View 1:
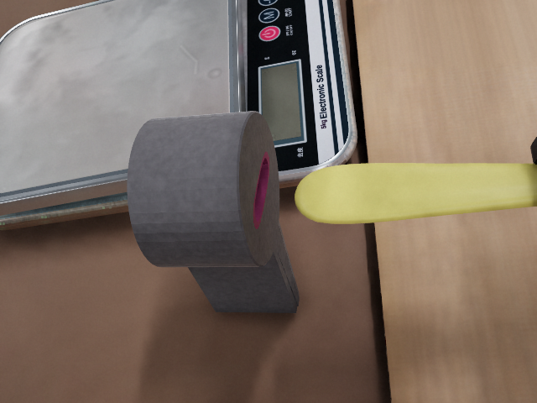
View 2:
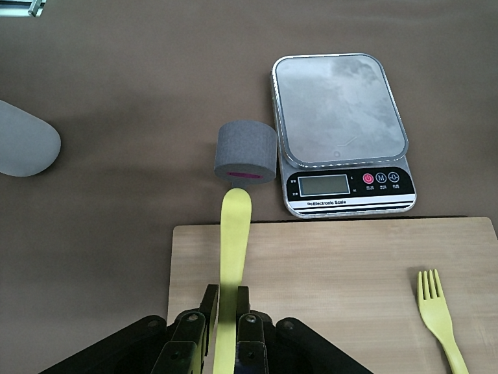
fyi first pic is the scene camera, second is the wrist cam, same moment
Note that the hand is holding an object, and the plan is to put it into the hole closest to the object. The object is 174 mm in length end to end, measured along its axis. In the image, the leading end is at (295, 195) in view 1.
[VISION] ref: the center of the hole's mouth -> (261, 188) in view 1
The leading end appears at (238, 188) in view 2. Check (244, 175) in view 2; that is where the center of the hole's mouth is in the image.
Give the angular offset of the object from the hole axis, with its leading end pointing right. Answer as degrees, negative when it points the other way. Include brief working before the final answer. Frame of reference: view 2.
Leading end at (238, 188)
50 mm back along its center line: (232, 253)
If it were straight, that would be at (233, 253)
The difference has a component of 0.5 px left
At about 1.36 px/mm, that's 0.5 / 1.36 = 0.4 mm
Its tail end leans asin(0.4 / 50) = 0° that way
Final answer: 0
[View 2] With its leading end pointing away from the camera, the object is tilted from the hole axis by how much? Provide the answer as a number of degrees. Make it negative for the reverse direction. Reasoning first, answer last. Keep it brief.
If it were straight, the object would be seen about 74° from end-on
It's seen about 73° from end-on
Its tail end leans 74 - 73 = 1° toward the camera, so its leading end points away from the camera
Final answer: +1
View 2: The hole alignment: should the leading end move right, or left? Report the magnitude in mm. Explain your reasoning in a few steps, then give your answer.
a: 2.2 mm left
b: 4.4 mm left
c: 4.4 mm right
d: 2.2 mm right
Leading end at (238, 188), hole at (244, 175)
Gap along the axis ≈ 12.1 mm
Pushed straight in, it lands at (239, 174)
Its miss has a component of 5.3 px left
Scale that way ≈ 1.21 px/mm
Offset = 5.3 / 1.21 = 4.4 mm
Final answer: c
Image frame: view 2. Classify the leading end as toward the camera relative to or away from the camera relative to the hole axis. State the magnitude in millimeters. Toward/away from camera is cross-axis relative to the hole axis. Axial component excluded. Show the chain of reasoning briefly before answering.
View 2: leading end at (238, 188), hole at (244, 175)
View 1: leading end at (295, 195), hole at (261, 188)
Let g be the gap along the axis, d the offset away from view 2's camera, and s the offset to the right in view 2
s ≈ -4.4 mm
In view 2 it looks 10.8 mm out along the axis: 0.94 g + 0.33 d = 10.8
In view 1 it looks 2.5 mm across the axis (down is positive): 0.59 d - 0.81 s = 2.5
Solving: g = 12.1 mm, d = -1.8 mm
Final answer: Toward, 1.8 mm
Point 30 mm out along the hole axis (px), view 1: (352, 185)
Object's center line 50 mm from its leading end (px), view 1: (458, 188)
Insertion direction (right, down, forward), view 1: [-0.97, 0.03, 0.25]
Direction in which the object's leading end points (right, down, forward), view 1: [-0.96, 0.04, 0.27]
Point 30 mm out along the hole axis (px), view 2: (242, 211)
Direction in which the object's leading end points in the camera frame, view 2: [0.07, -0.95, 0.30]
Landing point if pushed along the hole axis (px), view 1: (258, 196)
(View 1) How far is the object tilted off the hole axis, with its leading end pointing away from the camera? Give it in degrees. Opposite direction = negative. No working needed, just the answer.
+1
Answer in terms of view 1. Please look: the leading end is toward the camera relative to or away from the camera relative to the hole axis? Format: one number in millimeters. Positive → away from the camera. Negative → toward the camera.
-4.0
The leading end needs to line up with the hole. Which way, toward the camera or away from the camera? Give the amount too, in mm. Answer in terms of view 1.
Away, 4.0 mm
